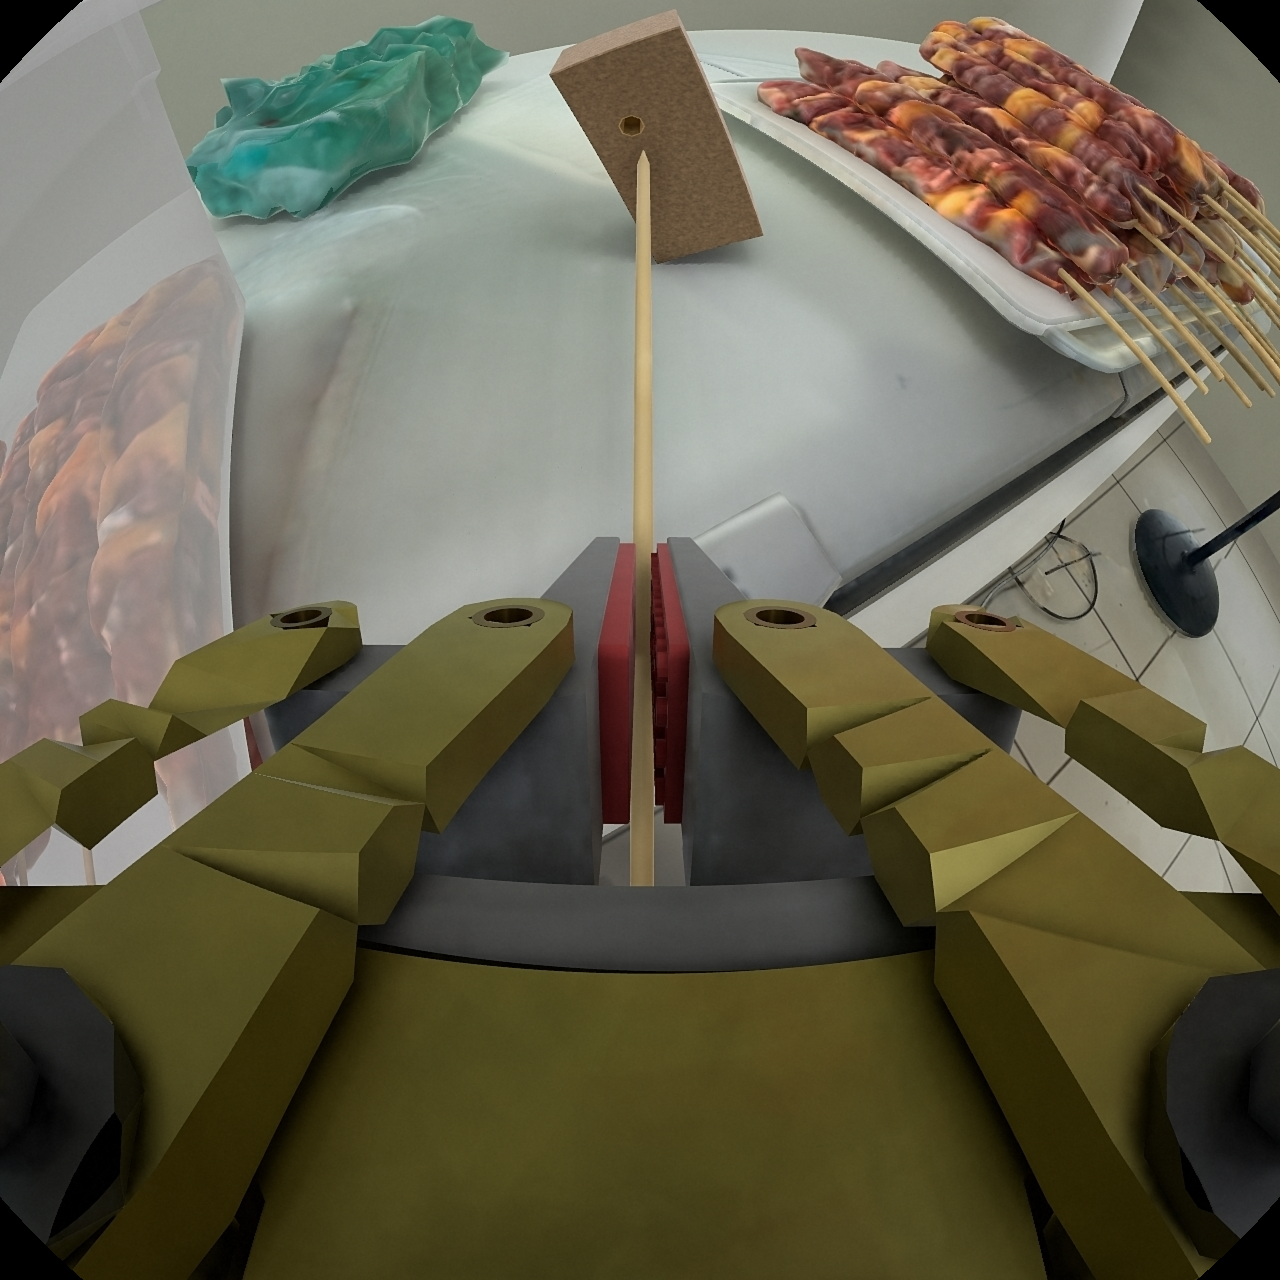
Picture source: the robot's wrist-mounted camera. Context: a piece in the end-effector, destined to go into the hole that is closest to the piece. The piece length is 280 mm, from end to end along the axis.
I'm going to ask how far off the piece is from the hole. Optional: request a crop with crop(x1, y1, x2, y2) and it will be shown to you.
crop(570, 100, 680, 210)
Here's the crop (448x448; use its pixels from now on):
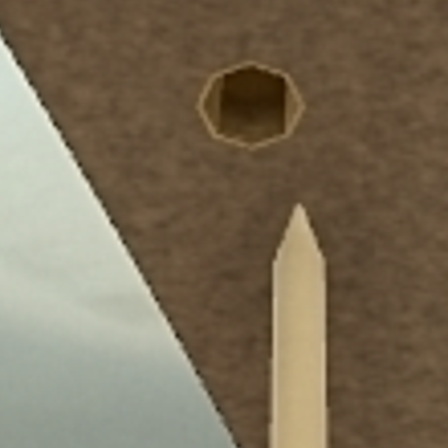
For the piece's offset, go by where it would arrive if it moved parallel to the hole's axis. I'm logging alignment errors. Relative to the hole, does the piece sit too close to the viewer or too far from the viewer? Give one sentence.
It sits too far from the viewer.
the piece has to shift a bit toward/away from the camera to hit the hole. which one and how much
toward, 8.8 mm
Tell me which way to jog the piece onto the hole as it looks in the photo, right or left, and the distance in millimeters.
Left, 4.8 millimeters
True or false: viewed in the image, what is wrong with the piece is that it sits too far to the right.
True
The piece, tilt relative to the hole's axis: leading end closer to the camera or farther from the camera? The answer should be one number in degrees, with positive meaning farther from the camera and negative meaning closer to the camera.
-4.2
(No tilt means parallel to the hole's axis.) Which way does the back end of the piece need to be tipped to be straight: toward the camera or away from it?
The back end needs to be tipped toward the camera.
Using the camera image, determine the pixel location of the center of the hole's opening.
(250, 105)
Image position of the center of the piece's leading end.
(298, 206)
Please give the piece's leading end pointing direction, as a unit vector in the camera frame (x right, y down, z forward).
[0.00, -0.97, 0.26]
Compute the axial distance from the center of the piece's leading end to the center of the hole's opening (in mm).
5.7 mm
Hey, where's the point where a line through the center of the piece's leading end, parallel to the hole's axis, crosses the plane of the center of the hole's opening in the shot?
(299, 185)
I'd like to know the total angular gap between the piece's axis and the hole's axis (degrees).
4.2°
